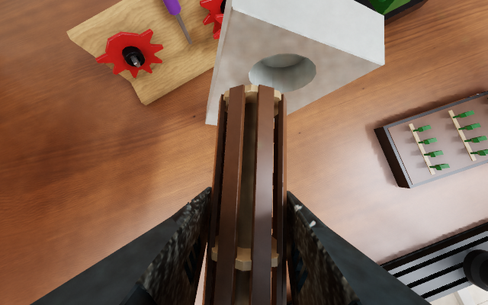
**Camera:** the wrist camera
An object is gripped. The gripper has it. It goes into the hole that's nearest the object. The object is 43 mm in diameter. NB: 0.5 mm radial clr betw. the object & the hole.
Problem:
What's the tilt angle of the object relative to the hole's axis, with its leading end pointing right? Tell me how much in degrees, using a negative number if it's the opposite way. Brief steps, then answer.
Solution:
Leading end at [252, 103]
50 mm back along its center line: [249, 180]
If it were straight, that would be at [247, 180]
The difference has a component of 2.4 px right
At about 1.61 px/mm, that's 2.4 / 1.61 = 1.5 mm
Its tail end leans asin(1.5 / 50) = 2° that way, so its leading end points left
=> -2
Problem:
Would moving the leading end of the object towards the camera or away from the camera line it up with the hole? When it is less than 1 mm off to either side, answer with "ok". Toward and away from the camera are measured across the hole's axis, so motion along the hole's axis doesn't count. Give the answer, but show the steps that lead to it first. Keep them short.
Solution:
Leading end at [252, 103], hole at [280, 77]
Gap along the axis ≈ 21.6 mm
Pushed straight in, it lands at [254, 73]
Its miss has a component of 4.3 px towards the camera
Scale that way ≈ 0.88 px/mm
Offset = 4.3 / 0.88 = 4.9 mm
=> away
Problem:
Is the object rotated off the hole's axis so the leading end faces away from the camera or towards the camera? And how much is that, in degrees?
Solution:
away, 5°
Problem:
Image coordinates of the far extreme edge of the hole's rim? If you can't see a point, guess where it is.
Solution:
[277, 92]
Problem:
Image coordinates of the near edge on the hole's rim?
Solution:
[285, 53]
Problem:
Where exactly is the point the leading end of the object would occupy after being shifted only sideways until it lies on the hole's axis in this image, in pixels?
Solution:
[279, 107]
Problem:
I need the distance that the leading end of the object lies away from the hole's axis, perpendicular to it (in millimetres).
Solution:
18.6 mm
